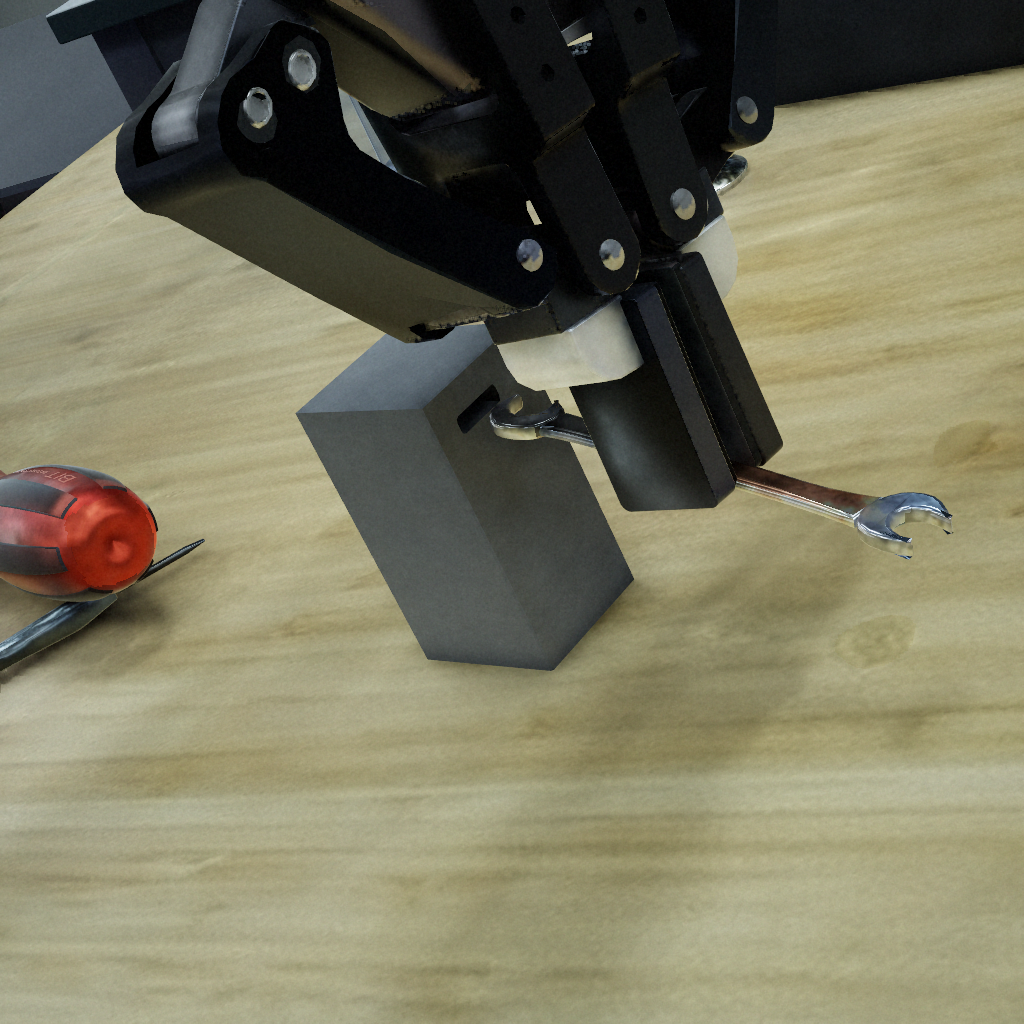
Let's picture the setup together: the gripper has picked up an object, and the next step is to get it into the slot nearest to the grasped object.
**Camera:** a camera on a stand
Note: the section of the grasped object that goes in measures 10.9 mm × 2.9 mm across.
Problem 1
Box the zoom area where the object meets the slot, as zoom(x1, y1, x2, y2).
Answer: zoom(400, 310, 590, 500)
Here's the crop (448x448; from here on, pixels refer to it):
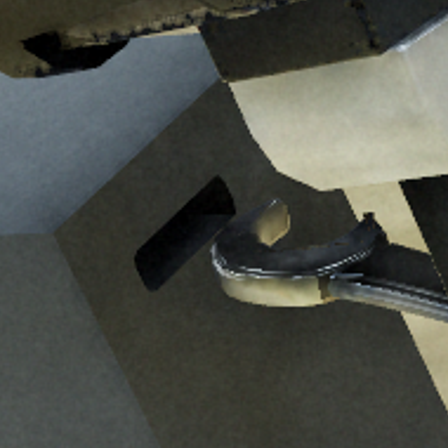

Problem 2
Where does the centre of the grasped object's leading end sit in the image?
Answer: [232, 234]

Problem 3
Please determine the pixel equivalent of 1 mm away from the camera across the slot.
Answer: 9.4

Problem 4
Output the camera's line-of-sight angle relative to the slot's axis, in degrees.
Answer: 45

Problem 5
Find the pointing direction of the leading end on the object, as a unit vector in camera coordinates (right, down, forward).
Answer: [-0.75, -0.24, 0.62]

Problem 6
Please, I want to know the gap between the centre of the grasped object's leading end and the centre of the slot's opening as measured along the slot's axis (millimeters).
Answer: 5

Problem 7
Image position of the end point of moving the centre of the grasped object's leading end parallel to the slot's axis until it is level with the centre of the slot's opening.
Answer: [185, 235]

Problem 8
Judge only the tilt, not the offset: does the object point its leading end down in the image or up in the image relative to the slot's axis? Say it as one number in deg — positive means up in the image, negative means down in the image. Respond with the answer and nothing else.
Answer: 13

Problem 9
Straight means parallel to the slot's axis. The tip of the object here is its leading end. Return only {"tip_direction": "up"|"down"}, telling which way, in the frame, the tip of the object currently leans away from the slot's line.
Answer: {"tip_direction": "up"}

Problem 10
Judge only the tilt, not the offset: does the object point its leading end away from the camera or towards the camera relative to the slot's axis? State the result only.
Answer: towards
